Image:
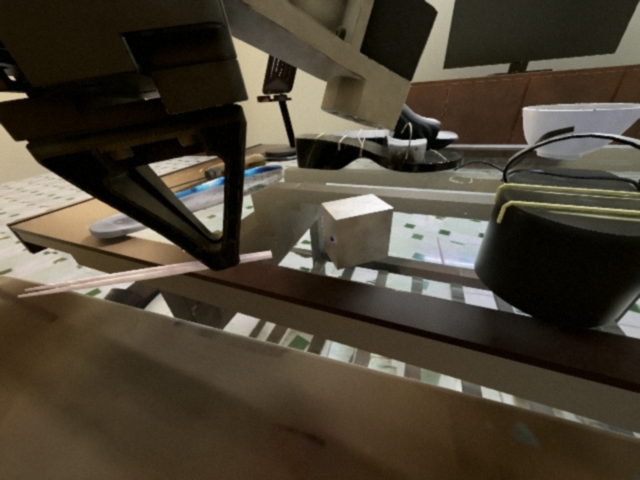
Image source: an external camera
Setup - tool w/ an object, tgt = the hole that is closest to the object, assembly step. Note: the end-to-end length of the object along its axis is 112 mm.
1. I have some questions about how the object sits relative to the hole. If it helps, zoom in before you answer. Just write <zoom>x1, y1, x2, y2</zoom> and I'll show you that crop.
<zoom>240, 180, 380, 320</zoom>
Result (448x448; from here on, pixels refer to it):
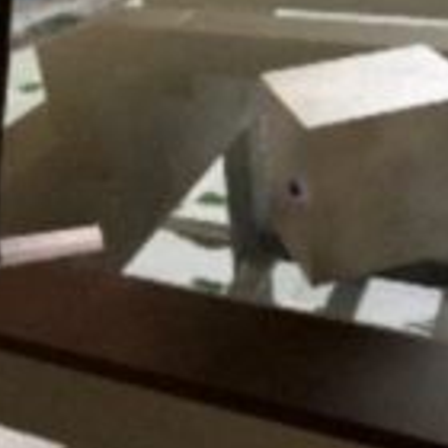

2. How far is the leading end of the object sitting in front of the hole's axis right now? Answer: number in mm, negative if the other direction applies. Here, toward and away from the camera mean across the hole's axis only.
-3.2

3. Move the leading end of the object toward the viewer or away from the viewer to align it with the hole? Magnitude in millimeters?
3.2 mm toward

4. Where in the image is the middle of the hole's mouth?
(296,193)

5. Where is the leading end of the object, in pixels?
(100,237)

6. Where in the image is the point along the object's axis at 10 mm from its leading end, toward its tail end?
(44,246)

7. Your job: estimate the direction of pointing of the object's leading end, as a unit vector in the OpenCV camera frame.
[0.95, -0.14, 0.28]

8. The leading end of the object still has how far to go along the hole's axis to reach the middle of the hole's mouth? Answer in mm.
37.4 mm

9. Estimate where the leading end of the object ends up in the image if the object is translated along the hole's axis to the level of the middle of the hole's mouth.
(291,194)
